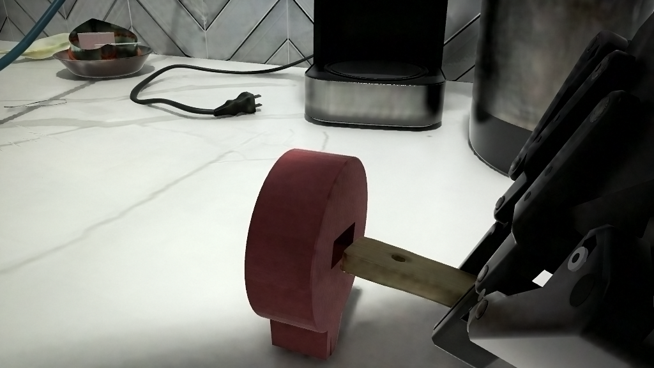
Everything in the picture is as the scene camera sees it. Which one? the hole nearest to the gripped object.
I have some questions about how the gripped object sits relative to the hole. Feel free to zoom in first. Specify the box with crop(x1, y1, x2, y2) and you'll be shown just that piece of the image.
crop(310, 170, 480, 340)
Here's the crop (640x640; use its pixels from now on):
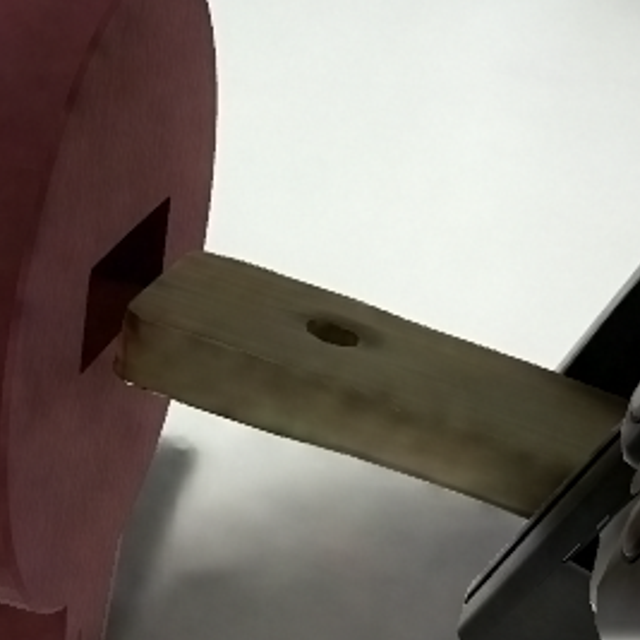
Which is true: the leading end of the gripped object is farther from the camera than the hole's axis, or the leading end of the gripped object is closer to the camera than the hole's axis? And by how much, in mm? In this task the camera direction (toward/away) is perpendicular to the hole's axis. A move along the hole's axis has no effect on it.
2.3 mm farther
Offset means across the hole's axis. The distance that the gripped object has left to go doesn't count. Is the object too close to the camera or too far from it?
Too far
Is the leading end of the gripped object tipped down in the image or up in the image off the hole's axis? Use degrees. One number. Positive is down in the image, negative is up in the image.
-6
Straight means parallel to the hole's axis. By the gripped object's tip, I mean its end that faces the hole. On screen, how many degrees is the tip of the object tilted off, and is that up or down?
6°, up
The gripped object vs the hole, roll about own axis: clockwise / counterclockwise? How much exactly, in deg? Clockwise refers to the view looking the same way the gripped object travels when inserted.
1° clockwise
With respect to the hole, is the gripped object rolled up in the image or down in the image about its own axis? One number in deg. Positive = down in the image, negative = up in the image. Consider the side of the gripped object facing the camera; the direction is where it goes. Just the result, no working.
-1
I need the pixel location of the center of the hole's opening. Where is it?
(128, 279)
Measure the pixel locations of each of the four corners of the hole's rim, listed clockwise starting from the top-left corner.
(89, 269), (171, 193), (161, 287), (79, 376)
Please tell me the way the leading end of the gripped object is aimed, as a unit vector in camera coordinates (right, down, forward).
[-0.91, -0.26, 0.31]
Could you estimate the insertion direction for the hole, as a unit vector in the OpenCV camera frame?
[-0.94, -0.16, 0.31]
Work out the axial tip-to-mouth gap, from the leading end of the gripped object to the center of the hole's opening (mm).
2.3
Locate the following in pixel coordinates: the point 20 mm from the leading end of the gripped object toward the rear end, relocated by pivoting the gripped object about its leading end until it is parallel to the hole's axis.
(335, 345)
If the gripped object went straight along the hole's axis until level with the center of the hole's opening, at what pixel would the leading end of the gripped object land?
(129, 302)
